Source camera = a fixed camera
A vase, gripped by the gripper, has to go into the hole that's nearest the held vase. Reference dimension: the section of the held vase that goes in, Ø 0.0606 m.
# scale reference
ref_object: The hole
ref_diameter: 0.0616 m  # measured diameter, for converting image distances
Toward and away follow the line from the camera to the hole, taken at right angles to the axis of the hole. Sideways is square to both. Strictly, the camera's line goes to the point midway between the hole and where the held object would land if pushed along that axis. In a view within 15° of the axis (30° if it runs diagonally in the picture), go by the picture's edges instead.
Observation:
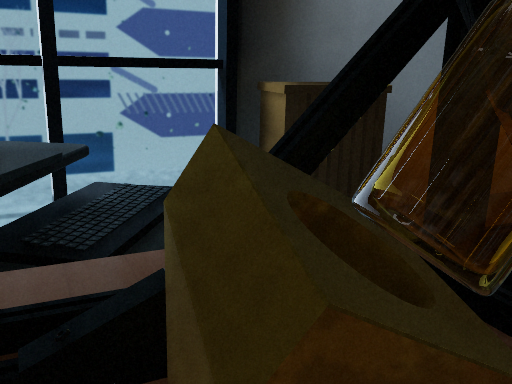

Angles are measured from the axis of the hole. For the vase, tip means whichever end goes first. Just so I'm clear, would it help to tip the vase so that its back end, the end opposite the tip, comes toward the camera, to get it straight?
Yes

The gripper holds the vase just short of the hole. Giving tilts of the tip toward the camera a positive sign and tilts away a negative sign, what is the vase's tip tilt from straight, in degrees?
+11.2°

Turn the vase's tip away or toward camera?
away

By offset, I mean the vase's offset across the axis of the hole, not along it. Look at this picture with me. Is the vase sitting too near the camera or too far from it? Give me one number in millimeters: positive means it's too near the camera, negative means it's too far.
-21.2 mm

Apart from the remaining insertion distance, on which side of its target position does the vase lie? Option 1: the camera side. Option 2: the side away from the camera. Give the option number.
2

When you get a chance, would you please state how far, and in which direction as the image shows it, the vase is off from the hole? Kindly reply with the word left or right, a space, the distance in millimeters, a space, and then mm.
right 15.5 mm

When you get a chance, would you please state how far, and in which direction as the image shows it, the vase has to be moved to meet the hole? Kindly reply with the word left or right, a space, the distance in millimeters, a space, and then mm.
left 15.5 mm

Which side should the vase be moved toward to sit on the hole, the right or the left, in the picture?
left

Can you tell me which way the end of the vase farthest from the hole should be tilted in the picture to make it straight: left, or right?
Right

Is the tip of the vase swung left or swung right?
It's swung right.
